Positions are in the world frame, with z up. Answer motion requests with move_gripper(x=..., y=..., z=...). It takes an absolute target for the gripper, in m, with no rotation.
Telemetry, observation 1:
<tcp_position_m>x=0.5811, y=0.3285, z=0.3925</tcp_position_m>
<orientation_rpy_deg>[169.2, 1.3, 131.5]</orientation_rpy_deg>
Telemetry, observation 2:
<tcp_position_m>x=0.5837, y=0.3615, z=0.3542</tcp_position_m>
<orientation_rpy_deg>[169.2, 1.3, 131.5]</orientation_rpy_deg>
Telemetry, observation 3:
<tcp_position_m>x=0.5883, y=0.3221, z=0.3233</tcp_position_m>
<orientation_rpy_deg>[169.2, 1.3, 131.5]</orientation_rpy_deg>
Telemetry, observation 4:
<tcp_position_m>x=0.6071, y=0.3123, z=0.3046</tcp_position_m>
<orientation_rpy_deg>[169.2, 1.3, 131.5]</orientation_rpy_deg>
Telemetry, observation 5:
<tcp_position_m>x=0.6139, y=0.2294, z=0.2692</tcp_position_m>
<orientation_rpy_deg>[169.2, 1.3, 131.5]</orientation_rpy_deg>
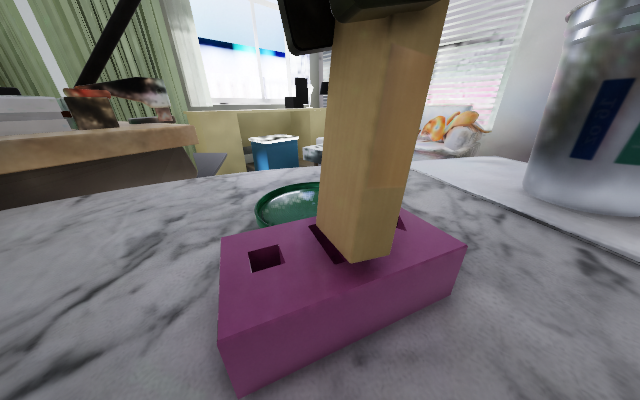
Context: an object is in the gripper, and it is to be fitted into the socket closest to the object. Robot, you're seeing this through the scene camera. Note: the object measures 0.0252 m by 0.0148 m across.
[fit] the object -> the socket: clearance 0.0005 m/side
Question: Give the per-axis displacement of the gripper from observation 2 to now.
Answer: x=0.0302, y=-0.1321, z=-0.0850
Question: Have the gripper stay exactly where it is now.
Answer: move_gripper(x=0.6139, y=0.2294, z=0.2692)
